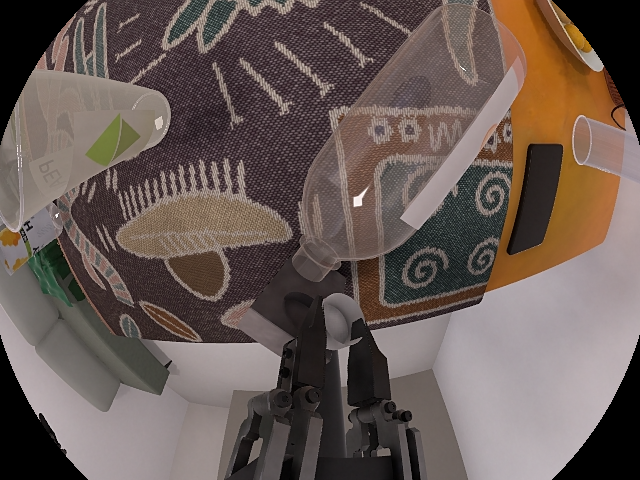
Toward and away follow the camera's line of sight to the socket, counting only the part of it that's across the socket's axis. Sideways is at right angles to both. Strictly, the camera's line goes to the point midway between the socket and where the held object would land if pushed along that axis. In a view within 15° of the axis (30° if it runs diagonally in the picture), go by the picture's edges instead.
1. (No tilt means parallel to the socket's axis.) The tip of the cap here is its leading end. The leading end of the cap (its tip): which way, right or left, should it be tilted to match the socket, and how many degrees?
Right, 10°

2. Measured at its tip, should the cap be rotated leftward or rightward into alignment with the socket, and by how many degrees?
Rightward, 10°

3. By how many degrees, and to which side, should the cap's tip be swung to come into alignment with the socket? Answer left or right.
10 degrees, right

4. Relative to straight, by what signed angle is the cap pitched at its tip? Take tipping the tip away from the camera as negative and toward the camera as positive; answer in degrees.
-15°

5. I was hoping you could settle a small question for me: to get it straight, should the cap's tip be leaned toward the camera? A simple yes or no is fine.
Yes

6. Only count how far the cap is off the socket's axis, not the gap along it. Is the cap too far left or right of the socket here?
right

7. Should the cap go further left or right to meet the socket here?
left

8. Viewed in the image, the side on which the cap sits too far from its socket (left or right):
Right

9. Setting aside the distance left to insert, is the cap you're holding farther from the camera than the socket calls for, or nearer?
Nearer

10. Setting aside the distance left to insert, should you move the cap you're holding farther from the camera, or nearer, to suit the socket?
Farther

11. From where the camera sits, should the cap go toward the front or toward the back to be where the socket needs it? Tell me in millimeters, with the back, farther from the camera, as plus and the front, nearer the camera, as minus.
+2.3 mm
